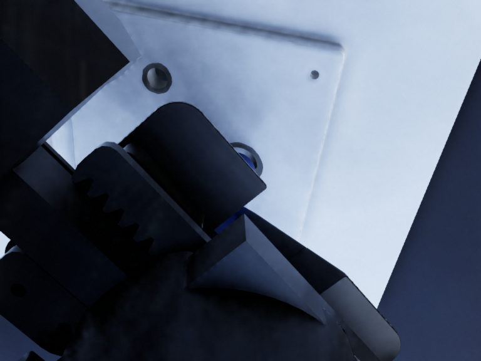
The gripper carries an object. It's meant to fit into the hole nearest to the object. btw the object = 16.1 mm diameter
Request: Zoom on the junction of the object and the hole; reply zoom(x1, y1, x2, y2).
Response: zoom(200, 100, 300, 200)
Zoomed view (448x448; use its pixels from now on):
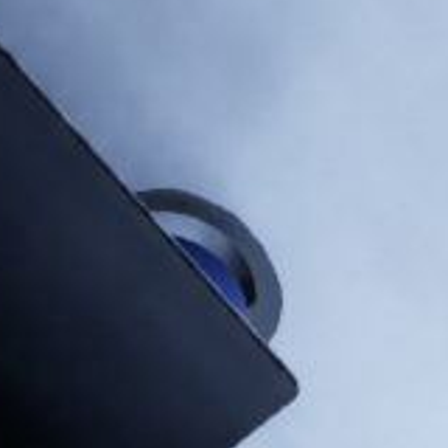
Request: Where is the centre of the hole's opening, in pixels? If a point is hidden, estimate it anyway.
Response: (169, 291)
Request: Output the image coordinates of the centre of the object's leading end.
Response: (166, 304)
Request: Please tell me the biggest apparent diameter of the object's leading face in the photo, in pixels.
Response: 169 px
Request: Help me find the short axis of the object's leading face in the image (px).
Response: 138 px
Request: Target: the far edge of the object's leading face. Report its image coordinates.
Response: (140, 367)
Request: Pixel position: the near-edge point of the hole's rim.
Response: (198, 219)
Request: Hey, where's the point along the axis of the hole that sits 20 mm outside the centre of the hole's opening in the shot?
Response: (123, 401)
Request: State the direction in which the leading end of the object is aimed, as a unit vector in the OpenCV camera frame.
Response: [0.25, -0.53, 0.81]
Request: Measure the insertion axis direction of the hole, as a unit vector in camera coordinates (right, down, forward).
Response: [0.20, -0.51, 0.84]
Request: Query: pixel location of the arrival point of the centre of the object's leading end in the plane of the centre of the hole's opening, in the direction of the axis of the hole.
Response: (173, 287)
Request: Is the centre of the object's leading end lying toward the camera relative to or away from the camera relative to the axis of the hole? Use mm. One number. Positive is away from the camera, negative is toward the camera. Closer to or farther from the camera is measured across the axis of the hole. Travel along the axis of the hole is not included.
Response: -1
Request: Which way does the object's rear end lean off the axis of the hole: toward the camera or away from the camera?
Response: Away
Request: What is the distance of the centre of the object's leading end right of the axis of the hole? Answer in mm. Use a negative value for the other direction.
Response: 0
